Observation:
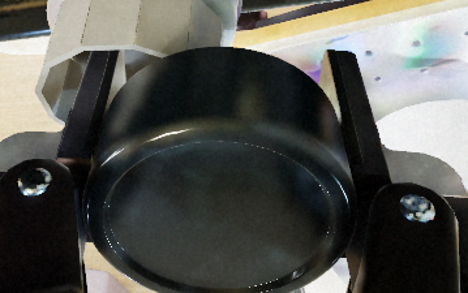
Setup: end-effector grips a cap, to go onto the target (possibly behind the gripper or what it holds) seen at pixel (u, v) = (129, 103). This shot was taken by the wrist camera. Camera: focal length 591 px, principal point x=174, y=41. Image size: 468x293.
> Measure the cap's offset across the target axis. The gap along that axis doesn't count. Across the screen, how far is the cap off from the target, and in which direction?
19.2 mm to the right
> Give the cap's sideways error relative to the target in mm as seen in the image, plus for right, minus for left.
+19.2 mm
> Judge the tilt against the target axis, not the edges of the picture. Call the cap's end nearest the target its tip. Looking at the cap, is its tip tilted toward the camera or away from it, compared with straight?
away
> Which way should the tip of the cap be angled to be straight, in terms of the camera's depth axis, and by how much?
Toward the camera, 17.8°
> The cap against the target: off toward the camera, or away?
toward the camera
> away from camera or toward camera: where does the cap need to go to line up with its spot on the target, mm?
away from camera, 4.0 mm
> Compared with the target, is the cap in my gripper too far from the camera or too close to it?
It's too close to the camera.
